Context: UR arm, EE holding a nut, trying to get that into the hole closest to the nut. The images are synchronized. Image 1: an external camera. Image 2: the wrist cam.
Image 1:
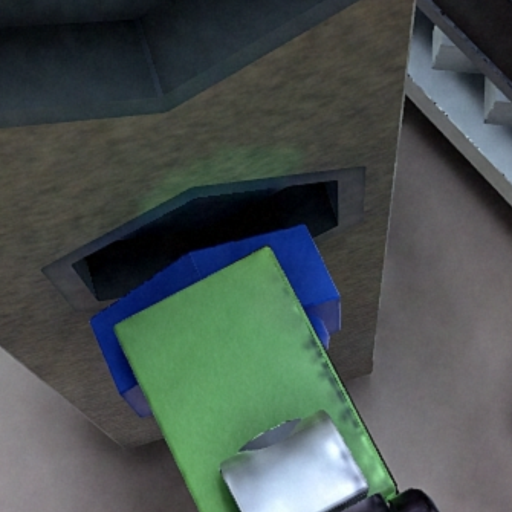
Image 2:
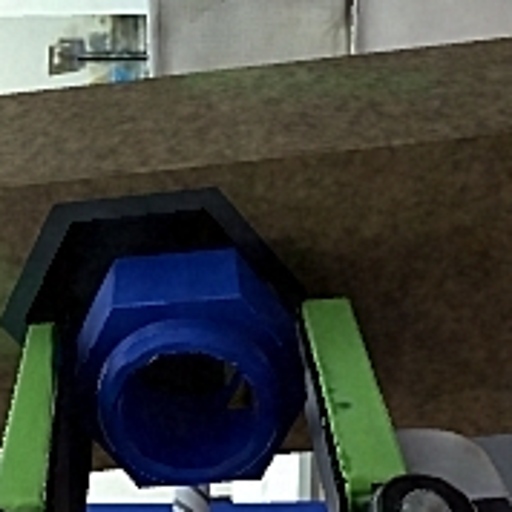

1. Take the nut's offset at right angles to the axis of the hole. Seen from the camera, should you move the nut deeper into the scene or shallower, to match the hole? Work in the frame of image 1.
Shallower
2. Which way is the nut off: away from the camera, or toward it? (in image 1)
away
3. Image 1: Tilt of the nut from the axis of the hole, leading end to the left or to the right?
left
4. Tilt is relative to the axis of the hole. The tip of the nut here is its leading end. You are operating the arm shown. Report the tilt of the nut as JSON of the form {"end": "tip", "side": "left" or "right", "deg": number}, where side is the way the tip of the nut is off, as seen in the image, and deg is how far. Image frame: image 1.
{"end": "tip", "side": "left", "deg": 7}
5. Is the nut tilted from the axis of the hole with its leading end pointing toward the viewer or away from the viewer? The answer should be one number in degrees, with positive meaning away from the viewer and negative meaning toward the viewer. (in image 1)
1
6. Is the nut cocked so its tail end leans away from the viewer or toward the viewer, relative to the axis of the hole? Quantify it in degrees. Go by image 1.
1 deg toward
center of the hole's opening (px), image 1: (211, 244)
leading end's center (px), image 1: (203, 288)
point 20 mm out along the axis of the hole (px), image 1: (251, 371)
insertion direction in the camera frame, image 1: [-0.28, -0.92, 0.29]
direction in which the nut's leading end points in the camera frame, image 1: [-0.39, -0.87, 0.31]
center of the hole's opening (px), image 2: (151, 308)
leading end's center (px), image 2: (185, 341)
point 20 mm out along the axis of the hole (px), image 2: (155, 409)
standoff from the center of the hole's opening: 5 mm
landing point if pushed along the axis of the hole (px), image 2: (184, 319)
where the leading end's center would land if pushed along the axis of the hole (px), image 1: (194, 259)
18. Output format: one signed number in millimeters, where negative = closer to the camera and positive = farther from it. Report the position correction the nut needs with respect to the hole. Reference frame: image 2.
-3
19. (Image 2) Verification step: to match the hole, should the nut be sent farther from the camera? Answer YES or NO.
NO
